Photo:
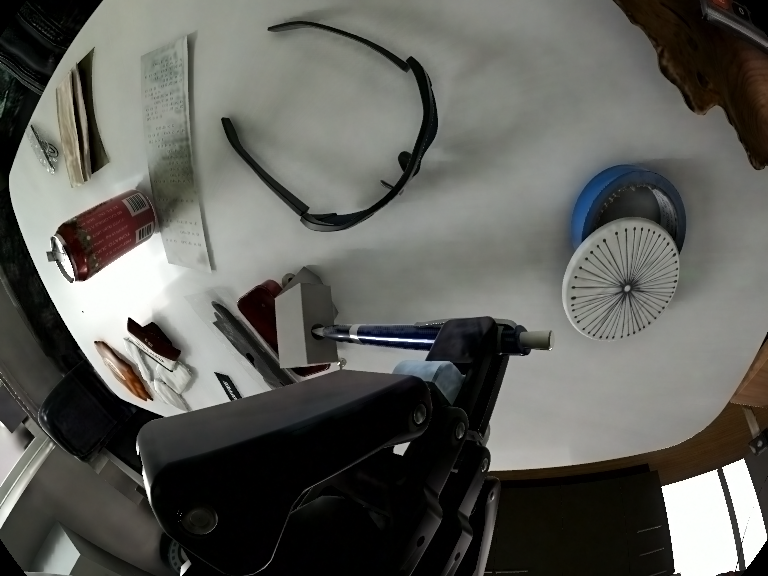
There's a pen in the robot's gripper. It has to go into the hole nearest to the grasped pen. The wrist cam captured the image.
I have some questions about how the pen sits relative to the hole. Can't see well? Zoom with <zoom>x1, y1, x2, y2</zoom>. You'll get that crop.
<zoom>280, 290, 380, 390</zoom>
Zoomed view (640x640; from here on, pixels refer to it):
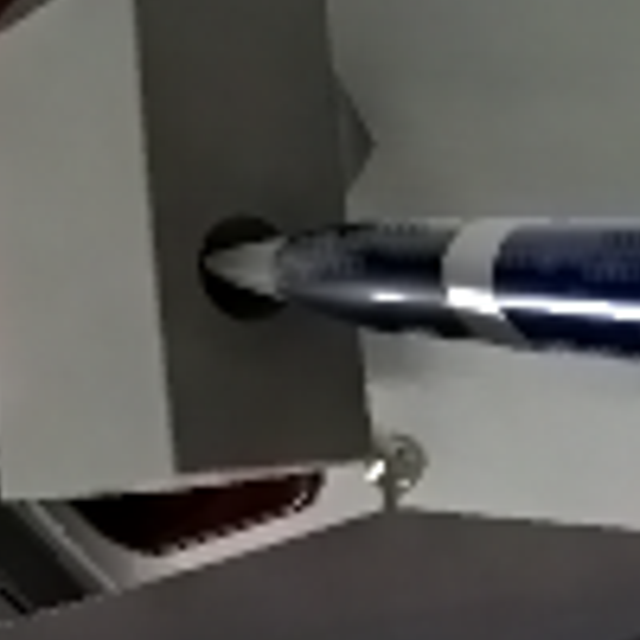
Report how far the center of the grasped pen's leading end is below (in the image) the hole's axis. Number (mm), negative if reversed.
-1.6
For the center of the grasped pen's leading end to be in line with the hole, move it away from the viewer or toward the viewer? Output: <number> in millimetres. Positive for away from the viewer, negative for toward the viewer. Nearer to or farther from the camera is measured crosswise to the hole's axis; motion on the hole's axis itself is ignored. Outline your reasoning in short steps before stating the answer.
Leading end at (211, 263), hole at (247, 268)
Gap along the axis ≈ 2.2 mm
Pushed straight in, it lands at (201, 267)
Its miss has a component of 43.5 px toward the viewer
Scale that way ≈ 8.35 px/mm
Offset = 43.5 / 8.35 = 5.2 mm
Answer: +5.2
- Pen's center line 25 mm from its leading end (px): (353, 273)
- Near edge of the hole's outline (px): (202, 283)
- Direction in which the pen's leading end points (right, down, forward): [-0.69, 0.07, 0.72]
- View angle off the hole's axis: 31°
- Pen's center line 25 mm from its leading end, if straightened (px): (344, 220)
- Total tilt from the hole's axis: 11°
